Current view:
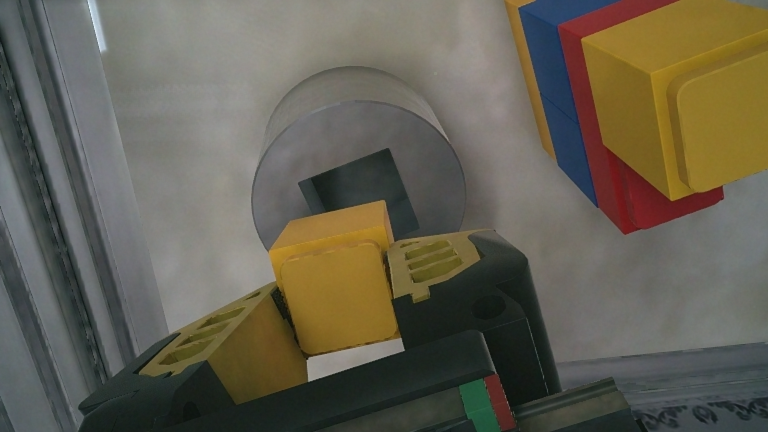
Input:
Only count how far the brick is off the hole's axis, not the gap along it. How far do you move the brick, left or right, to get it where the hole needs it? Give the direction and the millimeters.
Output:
6.0 mm right

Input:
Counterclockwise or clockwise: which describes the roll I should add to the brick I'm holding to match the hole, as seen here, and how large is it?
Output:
Counterclockwise, 8°.

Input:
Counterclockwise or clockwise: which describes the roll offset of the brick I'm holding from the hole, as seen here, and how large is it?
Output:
Clockwise, 8°.

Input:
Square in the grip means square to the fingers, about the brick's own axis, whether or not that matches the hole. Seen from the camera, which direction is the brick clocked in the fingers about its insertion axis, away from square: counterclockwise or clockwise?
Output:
clockwise

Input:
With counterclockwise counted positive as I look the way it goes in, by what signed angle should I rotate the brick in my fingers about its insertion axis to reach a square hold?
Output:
7°

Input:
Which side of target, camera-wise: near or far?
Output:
Far.

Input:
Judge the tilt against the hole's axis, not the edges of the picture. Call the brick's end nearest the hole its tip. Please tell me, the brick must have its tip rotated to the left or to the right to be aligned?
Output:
To the left.

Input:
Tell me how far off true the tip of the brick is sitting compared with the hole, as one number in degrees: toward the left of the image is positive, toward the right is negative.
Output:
-4°

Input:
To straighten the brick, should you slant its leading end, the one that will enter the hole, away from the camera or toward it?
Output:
toward

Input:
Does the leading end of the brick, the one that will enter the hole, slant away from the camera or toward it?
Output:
away

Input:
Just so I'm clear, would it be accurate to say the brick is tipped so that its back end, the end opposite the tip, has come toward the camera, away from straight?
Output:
Yes
